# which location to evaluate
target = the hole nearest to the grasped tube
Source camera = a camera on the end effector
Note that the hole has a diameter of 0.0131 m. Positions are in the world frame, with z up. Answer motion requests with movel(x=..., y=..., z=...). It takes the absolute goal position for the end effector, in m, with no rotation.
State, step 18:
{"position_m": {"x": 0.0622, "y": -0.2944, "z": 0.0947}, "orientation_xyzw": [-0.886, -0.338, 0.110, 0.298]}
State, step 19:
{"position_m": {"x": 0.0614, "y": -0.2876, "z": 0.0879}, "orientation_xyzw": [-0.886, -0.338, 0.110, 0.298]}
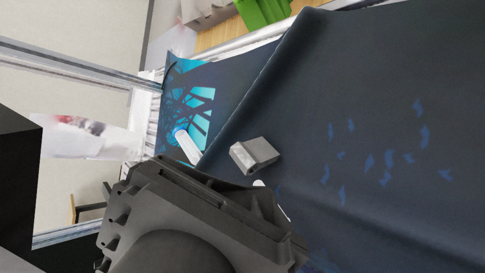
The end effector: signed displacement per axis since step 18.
{"x": -0.0008, "y": 0.0068, "z": -0.0068}
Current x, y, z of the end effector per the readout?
{"x": 0.0614, "y": -0.2876, "z": 0.0879}
